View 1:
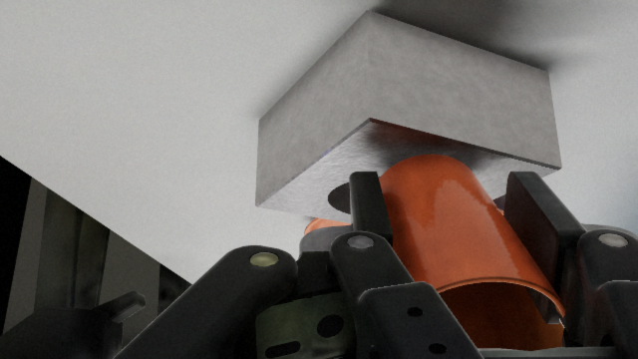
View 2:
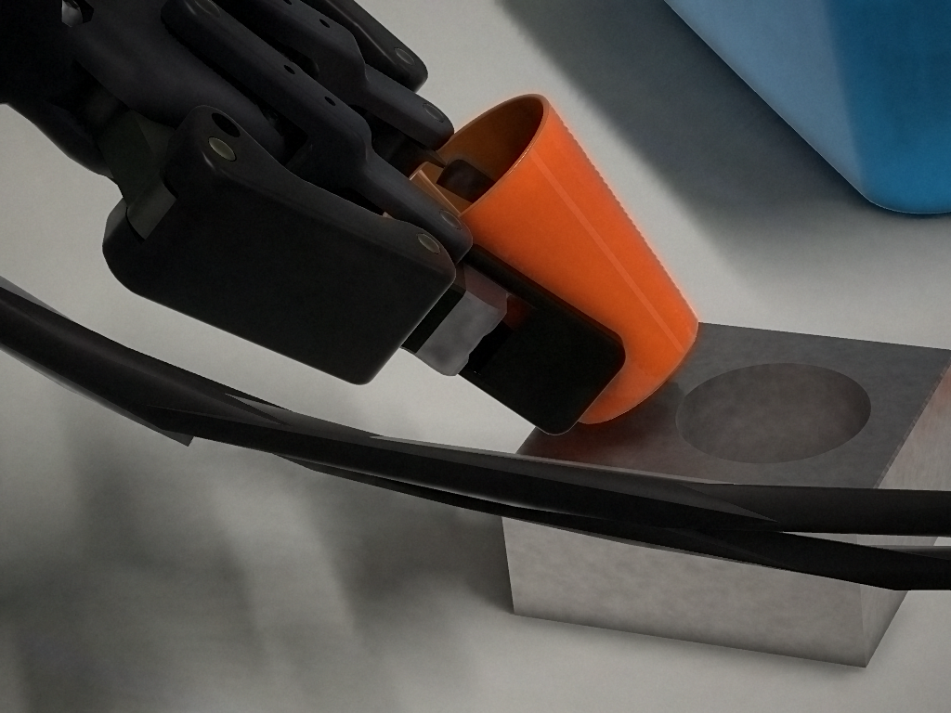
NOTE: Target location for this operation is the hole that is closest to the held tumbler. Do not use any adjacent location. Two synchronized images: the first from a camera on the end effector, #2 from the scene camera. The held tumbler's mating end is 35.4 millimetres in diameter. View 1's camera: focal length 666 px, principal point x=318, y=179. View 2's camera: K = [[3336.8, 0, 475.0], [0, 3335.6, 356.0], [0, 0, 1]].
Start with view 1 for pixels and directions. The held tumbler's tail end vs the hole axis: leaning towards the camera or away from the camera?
towards
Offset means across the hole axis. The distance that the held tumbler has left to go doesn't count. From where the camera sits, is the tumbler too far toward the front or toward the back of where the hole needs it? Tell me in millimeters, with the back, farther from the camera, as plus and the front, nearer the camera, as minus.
-23 mm
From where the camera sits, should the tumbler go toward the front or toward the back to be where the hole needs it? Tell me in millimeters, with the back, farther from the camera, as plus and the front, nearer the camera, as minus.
+23 mm
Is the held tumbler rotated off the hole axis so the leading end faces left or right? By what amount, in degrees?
left, 9 degrees
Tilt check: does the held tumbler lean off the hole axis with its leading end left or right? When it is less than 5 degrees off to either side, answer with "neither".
left
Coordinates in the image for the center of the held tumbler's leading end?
x=423, y=199
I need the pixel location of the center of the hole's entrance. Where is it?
x=386, y=198
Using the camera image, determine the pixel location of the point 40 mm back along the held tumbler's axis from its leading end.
x=459, y=305
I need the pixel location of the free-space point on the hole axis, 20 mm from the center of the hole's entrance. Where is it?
x=388, y=260
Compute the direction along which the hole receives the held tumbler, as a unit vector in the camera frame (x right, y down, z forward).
[0.01, -0.93, 0.38]
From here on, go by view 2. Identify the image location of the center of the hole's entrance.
x=772, y=412
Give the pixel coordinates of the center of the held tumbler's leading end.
x=636, y=368
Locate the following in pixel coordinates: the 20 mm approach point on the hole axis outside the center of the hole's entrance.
x=765, y=320
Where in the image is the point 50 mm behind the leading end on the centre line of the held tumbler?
x=469, y=180
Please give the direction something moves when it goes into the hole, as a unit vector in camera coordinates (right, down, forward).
[0.11, 0.87, 0.49]
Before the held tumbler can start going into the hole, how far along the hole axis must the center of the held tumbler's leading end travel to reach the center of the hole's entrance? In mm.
9 mm
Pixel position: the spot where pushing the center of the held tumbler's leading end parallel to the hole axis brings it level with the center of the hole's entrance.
x=641, y=409
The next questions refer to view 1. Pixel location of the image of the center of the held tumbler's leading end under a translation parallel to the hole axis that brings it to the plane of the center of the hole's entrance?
x=421, y=168
